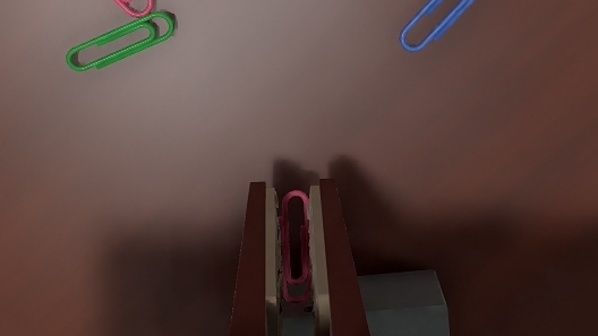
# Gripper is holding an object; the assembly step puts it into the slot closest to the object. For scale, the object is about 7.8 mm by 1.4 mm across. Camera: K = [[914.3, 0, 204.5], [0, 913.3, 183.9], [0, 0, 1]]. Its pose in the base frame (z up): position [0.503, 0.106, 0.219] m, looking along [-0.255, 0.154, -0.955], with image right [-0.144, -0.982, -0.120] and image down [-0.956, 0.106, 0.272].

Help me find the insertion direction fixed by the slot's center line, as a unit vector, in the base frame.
[-1.00, 0.00, 0.00]

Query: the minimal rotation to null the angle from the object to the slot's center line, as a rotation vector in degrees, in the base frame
[0, 1, 4]

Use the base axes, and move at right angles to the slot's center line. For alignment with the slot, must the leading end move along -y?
Yes

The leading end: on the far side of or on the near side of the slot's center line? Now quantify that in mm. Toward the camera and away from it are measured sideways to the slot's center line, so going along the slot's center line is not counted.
2 mm to the far side

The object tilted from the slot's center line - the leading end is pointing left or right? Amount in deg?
4° left

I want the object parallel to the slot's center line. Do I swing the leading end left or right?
Right

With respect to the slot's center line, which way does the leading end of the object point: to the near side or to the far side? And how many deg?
2° to the far side

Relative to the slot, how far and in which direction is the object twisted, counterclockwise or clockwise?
It's twisted 19° counterclockwise.

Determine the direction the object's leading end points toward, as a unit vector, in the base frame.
[-1.00, 0.07, -0.02]

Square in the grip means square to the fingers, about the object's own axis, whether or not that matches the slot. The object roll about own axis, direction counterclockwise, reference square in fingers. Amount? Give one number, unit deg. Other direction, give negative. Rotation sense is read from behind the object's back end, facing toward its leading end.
17

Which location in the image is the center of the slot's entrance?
(325, 307)

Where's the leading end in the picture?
(297, 303)

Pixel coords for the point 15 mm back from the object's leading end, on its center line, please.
(295, 244)

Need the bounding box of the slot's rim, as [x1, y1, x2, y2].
[305, 303, 345, 312]

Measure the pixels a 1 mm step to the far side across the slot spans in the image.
1.7

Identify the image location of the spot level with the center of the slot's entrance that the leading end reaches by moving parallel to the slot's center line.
(298, 307)

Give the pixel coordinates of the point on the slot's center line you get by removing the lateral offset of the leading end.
(325, 303)

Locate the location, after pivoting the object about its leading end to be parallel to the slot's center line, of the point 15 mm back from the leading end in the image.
(290, 244)

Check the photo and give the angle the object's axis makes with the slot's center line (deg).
4
